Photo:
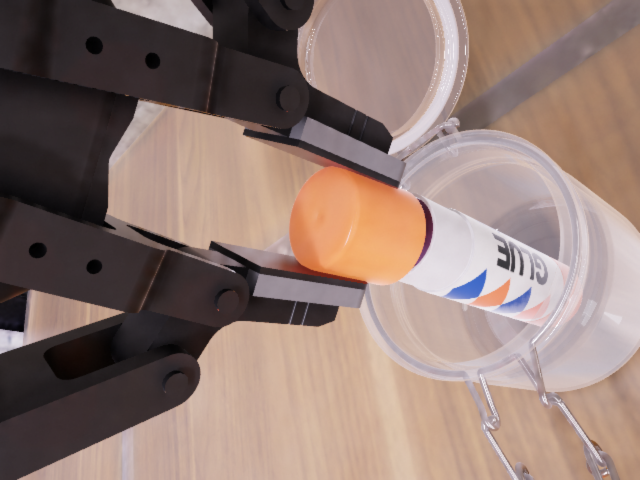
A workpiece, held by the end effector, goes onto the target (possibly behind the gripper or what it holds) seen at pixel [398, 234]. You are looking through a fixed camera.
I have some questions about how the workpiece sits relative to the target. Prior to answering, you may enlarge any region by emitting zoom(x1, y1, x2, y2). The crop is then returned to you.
zoom(290, 170, 470, 350)
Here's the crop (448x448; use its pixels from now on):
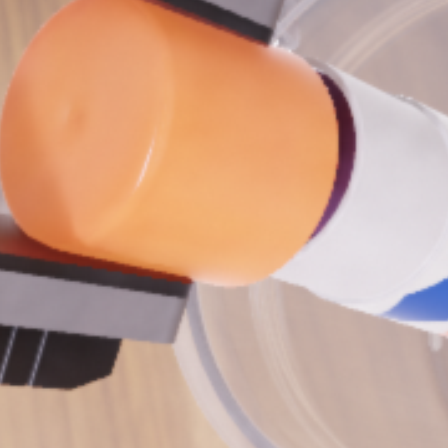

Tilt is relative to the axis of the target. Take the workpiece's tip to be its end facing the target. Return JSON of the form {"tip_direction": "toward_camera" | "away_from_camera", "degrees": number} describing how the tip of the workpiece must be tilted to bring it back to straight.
{"tip_direction": "away_from_camera", "degrees": 3.2}

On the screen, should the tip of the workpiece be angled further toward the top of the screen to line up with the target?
No

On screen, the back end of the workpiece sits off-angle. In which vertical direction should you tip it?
Up
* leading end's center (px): (243, 165)
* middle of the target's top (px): (268, 160)
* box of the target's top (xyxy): [184, 54, 361, 269]
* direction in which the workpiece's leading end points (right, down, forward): [0.76, 0.19, 0.62]
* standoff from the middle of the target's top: 3.9 mm
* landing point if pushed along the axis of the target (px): (264, 173)
